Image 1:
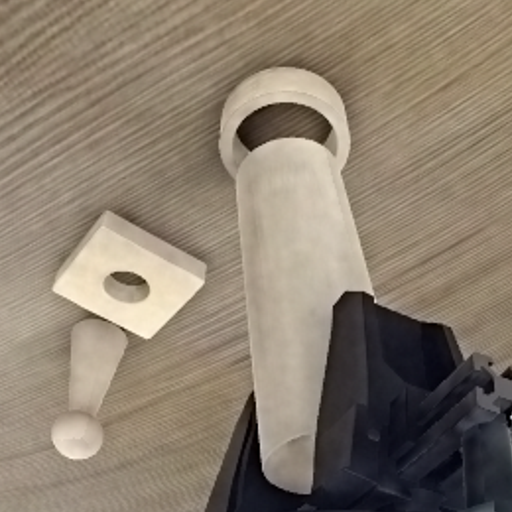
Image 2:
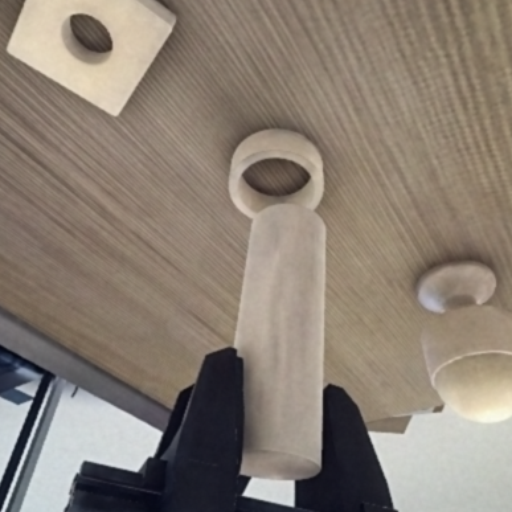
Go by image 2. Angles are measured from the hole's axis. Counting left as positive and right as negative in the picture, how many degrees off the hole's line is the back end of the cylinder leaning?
3°
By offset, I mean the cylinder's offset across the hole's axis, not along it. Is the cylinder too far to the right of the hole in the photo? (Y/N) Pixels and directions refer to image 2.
Y
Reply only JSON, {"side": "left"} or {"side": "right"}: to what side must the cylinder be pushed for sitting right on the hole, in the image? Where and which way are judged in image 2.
{"side": "left"}
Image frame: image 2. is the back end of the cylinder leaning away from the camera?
yes
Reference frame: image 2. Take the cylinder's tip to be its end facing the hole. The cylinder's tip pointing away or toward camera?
toward
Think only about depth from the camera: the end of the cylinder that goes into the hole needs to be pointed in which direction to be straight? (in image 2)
Away from the camera
